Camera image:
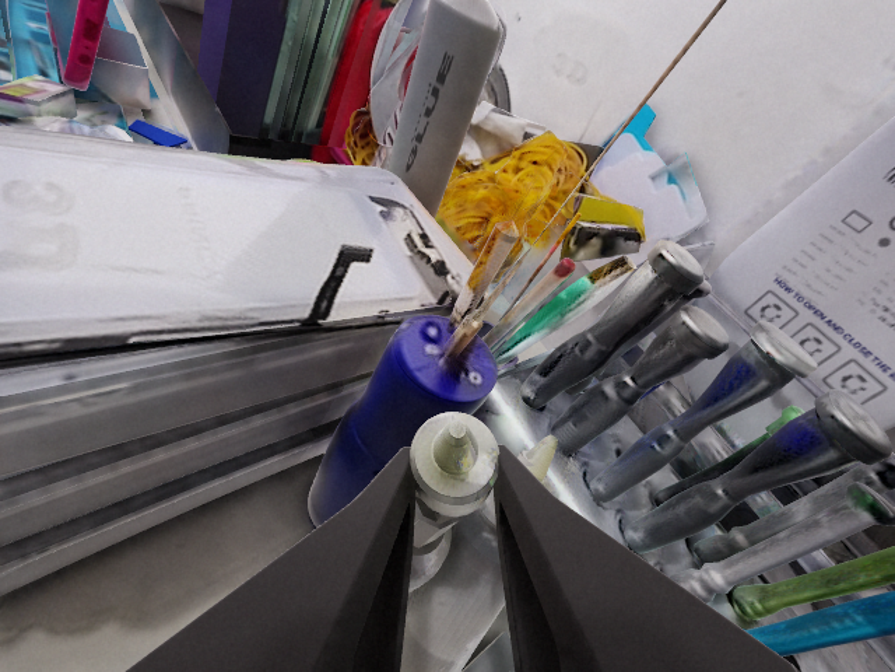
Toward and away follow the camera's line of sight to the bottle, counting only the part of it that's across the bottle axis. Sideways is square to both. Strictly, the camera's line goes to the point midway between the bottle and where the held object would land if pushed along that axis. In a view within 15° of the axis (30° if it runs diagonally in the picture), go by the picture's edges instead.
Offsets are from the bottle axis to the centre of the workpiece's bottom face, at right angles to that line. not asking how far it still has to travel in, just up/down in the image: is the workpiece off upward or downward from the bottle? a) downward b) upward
b

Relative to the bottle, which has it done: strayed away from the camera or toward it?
toward

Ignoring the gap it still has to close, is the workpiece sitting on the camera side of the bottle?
Yes

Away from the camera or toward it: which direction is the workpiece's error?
Toward the camera.

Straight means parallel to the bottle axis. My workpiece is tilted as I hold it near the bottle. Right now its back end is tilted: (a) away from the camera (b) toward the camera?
b

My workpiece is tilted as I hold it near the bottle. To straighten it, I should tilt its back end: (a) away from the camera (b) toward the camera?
a

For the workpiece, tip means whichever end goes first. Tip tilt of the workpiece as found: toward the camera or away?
As found, the tip is tilted 25° away from the camera.
